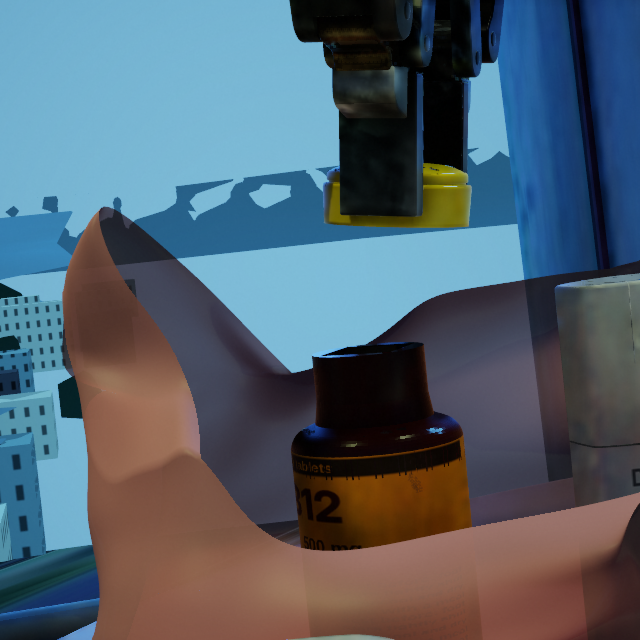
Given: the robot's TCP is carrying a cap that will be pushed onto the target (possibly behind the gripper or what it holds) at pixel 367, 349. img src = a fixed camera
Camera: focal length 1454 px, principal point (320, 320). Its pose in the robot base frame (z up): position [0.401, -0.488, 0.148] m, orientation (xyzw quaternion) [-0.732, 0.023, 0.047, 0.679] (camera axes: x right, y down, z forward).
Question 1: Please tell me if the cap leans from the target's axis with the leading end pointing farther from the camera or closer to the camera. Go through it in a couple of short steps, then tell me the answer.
If it were straight, the cap would be seen about 89° from end-on
It's seen about 88° from end-on
Its top leans 89 - 88 = 1° closer to the camera, so its leading end points farther from the camera
Final answer: farther
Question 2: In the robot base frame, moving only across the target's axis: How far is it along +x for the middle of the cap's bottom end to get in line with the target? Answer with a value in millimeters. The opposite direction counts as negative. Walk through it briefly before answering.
Move right ≈ -11.3 mm, along [1.00, -0.01, 0.00]
Move farther from the camera ≈ 3.5 mm, along [0.01, 1.00, 0.00]
x: -11.3 × 1.0 + 3.5 × 0.01 = -11.3 mm
Final answer: -11.3
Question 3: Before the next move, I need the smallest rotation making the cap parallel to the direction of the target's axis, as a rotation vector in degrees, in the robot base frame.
[-2, -7, 0]
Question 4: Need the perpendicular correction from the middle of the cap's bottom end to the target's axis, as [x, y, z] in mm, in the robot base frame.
[-11.3, 3.5, 0.0]
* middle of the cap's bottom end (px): (396, 224)
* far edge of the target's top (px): (368, 344)
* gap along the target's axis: 34.2 mm
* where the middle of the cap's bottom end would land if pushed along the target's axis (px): (408, 346)
